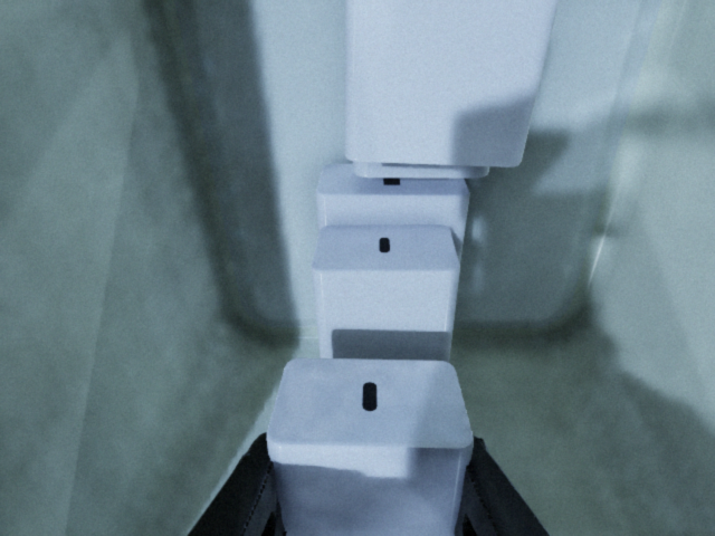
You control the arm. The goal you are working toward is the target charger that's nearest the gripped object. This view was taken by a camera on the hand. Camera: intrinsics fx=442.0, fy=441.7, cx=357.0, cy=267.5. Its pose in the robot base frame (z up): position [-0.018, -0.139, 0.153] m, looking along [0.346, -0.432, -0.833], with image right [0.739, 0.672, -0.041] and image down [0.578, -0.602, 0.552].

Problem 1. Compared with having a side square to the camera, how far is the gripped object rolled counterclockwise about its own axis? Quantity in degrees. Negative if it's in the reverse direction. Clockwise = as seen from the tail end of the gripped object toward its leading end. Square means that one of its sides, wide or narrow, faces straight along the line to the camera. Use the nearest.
-1
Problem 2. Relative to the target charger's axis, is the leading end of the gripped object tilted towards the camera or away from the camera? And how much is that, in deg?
7 degrees away
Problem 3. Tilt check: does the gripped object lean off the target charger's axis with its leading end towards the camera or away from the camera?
away
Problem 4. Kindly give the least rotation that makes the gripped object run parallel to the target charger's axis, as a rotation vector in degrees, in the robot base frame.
[6, 4, 0]
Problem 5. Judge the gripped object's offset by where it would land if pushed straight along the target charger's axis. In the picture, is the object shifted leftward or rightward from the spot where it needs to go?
It's shifted leftward.
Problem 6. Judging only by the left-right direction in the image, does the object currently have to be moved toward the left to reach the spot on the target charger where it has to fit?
No
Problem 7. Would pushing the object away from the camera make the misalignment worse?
Yes
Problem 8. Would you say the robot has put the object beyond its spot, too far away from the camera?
Yes
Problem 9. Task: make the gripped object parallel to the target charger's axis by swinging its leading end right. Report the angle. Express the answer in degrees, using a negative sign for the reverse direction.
1
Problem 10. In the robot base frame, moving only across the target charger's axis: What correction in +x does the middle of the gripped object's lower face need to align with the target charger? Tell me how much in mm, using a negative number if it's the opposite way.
-3.7
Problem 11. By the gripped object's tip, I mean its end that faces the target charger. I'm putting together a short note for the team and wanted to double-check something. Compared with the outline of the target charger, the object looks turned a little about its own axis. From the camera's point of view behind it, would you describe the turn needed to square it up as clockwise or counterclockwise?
Counterclockwise
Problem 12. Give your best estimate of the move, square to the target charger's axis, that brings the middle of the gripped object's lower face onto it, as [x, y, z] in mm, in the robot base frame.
[-3.7, 10.0, 0.0]
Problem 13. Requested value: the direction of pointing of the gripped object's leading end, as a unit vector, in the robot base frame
[0.08, -0.10, -0.99]
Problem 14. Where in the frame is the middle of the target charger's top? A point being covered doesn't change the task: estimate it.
[384, 332]
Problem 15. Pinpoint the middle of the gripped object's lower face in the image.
[368, 423]
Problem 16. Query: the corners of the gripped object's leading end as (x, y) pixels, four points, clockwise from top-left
[289, 355], [451, 358], [436, 482], [299, 478]
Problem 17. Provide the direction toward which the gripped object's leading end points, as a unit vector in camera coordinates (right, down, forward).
[0.03, -0.44, 0.90]
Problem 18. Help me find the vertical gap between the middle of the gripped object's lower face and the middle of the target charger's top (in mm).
23.8
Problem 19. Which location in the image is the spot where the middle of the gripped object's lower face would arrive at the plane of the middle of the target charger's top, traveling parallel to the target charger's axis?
[370, 356]
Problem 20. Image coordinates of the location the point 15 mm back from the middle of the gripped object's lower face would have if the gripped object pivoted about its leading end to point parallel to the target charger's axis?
[367, 479]
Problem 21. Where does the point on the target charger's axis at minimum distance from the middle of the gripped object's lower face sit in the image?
[385, 398]
